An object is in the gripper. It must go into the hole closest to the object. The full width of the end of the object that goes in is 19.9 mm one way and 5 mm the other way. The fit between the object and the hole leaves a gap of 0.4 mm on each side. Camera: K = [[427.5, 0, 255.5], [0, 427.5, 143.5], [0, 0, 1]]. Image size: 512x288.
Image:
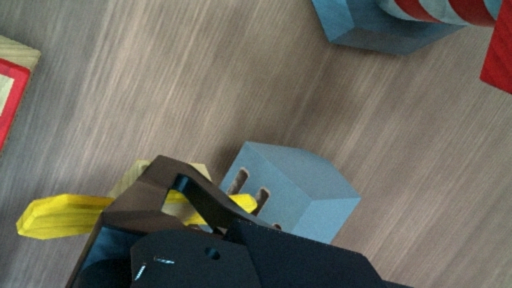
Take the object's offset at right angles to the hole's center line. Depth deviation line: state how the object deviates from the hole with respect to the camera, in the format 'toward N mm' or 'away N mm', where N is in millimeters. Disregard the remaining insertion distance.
away 1.7 mm
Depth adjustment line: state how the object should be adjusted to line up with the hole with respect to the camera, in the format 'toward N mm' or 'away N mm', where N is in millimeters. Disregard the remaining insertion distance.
toward 1.7 mm
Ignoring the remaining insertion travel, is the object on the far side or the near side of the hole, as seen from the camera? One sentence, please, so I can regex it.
It is on the far side.
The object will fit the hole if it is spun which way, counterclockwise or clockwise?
counterclockwise
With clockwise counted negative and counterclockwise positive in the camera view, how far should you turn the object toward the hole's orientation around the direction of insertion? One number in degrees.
+19°
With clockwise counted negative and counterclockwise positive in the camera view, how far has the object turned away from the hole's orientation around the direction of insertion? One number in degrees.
-19°
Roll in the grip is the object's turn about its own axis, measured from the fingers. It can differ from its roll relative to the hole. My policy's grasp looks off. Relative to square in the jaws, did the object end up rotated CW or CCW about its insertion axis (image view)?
CW
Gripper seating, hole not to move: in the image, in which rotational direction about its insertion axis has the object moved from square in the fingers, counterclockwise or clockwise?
Clockwise
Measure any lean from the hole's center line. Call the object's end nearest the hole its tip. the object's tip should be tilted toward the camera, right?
no
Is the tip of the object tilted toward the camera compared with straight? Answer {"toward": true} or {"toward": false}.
{"toward": true}
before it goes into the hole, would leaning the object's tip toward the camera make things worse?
yes
